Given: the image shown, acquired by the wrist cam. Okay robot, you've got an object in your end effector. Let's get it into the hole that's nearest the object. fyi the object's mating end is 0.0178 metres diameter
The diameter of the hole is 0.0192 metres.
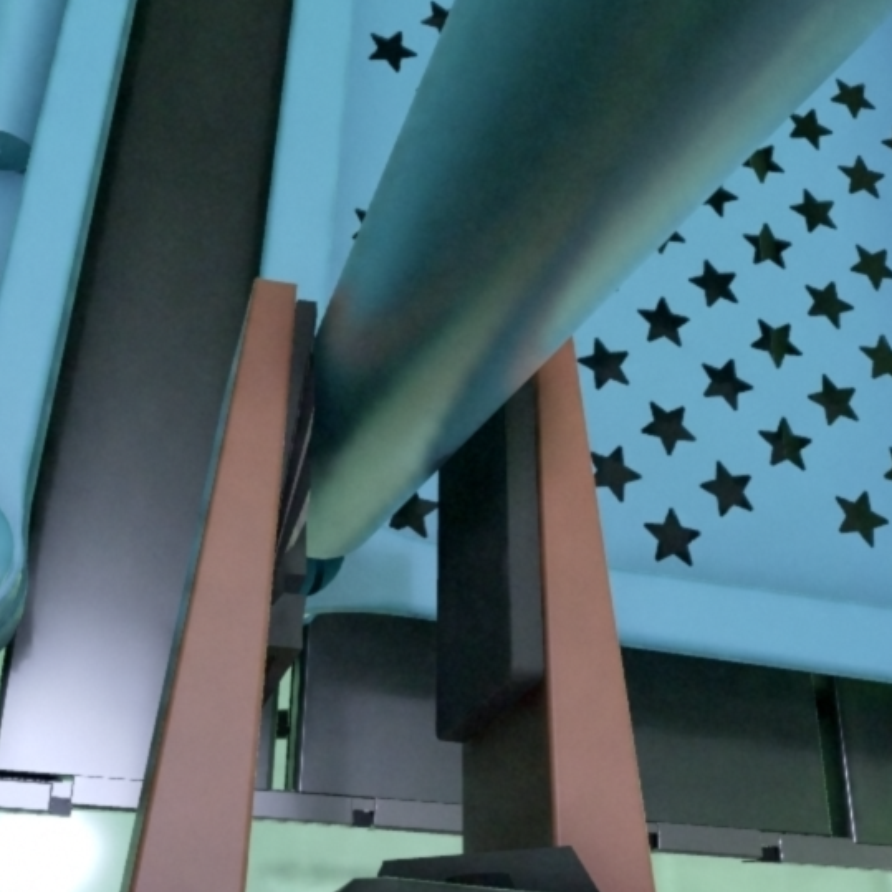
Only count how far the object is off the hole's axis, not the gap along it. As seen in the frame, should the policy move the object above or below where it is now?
Above

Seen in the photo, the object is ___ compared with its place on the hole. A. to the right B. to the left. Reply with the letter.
B
